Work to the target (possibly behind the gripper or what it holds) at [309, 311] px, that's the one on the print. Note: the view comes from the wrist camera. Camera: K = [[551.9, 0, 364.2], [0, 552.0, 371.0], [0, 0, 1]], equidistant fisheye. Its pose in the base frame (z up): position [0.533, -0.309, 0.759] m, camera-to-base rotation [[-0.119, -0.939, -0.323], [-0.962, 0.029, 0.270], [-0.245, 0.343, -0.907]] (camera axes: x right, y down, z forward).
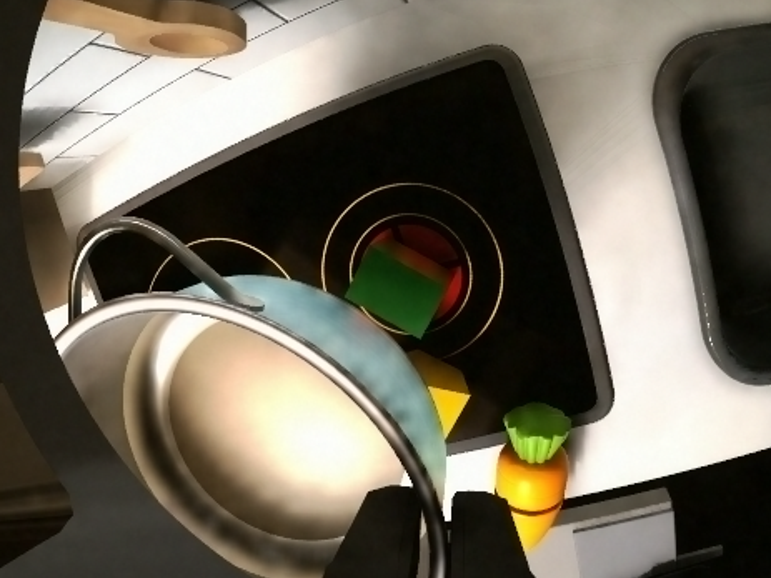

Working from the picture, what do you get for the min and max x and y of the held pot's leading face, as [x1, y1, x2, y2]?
[154, 289, 429, 554]
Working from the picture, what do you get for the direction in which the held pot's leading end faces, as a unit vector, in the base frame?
[0.02, 0.00, -1.00]
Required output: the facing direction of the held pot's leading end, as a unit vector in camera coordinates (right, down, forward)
[0.24, -0.36, 0.90]
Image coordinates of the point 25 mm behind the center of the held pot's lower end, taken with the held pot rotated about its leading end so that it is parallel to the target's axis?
[247, 475]
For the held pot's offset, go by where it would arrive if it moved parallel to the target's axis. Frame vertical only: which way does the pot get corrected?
Toward the top
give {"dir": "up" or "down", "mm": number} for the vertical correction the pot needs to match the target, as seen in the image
{"dir": "up", "mm": 10.6}
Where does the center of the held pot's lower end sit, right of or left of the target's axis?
Right
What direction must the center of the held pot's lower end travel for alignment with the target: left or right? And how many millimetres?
30.6 mm left
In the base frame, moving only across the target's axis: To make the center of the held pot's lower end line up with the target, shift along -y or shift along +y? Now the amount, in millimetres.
29.1 mm +y
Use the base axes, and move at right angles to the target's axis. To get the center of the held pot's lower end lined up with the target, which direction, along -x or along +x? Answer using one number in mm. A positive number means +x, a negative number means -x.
14.3
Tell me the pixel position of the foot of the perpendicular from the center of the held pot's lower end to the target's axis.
[194, 397]
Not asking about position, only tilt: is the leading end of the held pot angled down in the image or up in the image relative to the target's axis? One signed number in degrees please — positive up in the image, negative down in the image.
1
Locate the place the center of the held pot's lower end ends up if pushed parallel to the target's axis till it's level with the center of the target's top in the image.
[366, 334]
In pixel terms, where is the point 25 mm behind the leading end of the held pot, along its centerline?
[247, 476]
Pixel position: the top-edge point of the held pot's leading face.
[269, 289]
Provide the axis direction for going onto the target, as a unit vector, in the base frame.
[0.00, 0.00, -1.00]
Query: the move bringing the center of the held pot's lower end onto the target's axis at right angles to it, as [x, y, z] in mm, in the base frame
[14.3, 29.1, 0.0]
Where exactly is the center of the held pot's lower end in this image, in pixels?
[279, 436]
